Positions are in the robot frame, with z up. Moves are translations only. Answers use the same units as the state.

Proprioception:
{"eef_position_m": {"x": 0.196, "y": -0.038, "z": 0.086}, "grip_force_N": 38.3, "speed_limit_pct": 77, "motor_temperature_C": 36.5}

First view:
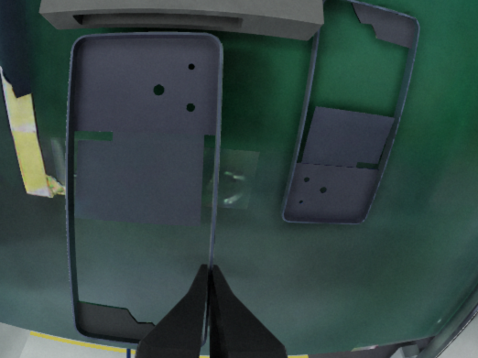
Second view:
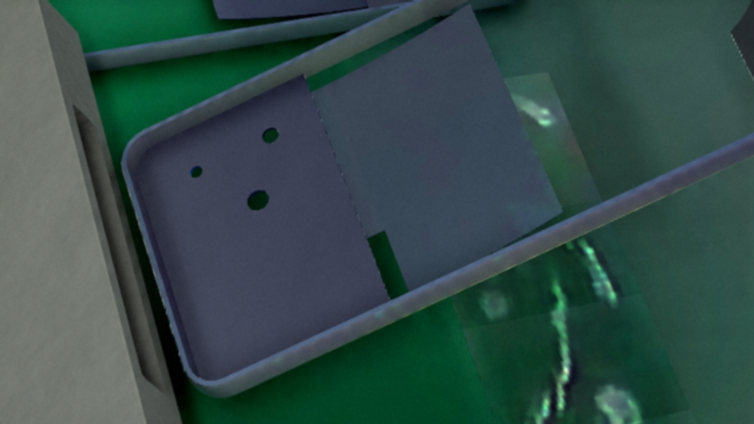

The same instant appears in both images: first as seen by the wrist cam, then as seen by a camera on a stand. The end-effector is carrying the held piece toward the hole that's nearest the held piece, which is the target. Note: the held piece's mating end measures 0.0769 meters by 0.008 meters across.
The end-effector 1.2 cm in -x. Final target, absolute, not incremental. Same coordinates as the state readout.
{"x": 0.184, "y": -0.038, "z": 0.086}
